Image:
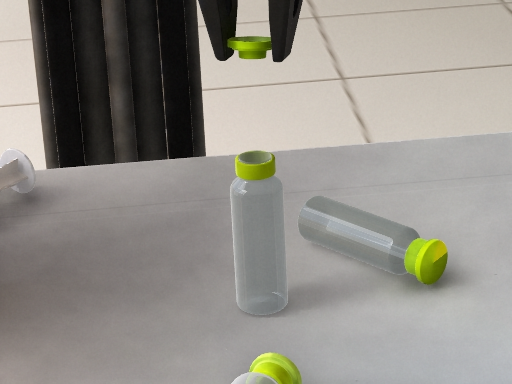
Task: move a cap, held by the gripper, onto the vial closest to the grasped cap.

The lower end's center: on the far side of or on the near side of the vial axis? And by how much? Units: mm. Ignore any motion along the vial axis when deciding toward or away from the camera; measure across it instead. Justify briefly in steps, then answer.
Lower end at [252, 57], vial at [255, 157]
Gap along the axis ≈ 35.9 mm
Pushed straight on, it lands at [256, 154]
Its miss has a component of 2.8 px to the far side
Scale that way ≈ 1.05 px/mm
Offset = 2.8 / 1.05 = 2.7 mm
Answer: Far side, 2.7 mm
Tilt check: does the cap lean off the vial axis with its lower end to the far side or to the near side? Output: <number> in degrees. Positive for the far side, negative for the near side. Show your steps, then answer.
If it were straight, the cap would be seen about 72° from end-on
It's seen about 83° from end-on
Its top leans 83 - 72 = 11° to the far side, so its lower end points to the near side
Answer: -11
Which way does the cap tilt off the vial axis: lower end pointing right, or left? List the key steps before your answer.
Lower end at [252, 57]
10 mm back along its center line: [252, 28]
If it were straight, that would be at [251, 29]
The difference has a component of 1.2 px right
At about 2.92 px/mm, that's 1.2 / 2.92 = 0.4 mm
Its top leans asin(0.4 / 10) = 2° that way, so its lower end points left
Answer: Left
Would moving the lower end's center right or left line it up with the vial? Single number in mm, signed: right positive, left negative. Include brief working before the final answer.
Lower end at [252, 57], vial at [255, 157]
Gap along the axis ≈ 35.9 mm
Pushed straight on, it lands at [256, 154]
Its miss has a component of 1.8 px right
Scale that way ≈ 2.83 px/mm
Offset = 1.8 / 2.83 = 0.6 mm
Answer: -0.6
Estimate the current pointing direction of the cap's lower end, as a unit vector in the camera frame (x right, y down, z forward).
[0.00, 0.98, 0.21]
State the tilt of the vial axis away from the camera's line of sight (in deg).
68 deg
